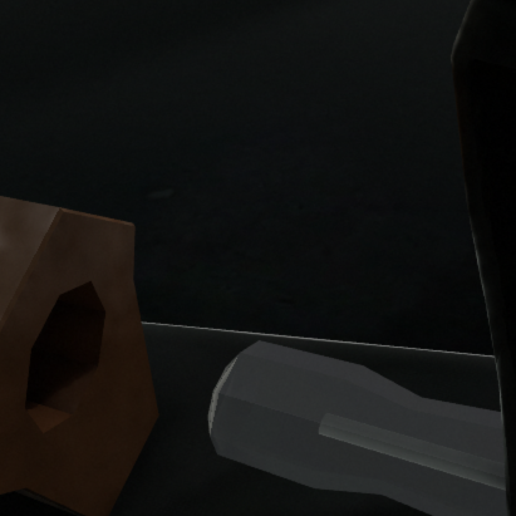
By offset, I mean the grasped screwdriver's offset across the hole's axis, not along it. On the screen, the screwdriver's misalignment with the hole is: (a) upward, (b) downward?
(a) upward

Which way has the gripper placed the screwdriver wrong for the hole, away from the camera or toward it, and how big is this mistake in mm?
Away from the camera, 5.5 mm.

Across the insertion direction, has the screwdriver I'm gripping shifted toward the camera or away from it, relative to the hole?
It has shifted away from the camera.

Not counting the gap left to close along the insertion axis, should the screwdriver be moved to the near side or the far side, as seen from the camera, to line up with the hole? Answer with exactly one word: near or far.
near
